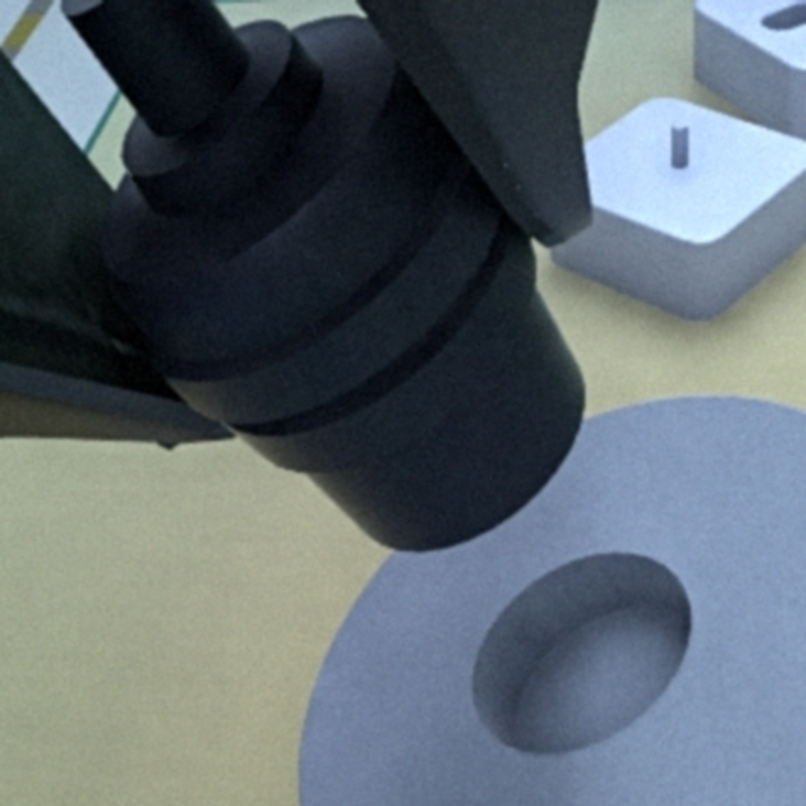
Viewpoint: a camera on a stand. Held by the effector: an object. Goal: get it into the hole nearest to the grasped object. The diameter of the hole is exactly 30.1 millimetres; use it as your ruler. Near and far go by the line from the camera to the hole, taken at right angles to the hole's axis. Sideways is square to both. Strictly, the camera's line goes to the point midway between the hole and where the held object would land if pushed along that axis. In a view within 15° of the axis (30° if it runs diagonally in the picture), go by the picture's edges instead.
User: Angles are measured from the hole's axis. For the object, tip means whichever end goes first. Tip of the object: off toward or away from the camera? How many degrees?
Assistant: Away, 3.4°
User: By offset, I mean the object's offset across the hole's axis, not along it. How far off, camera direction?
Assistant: 2.7 mm too far from the camera.
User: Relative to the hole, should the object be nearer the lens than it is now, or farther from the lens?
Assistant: Nearer
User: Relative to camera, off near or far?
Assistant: Far
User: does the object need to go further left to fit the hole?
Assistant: yes
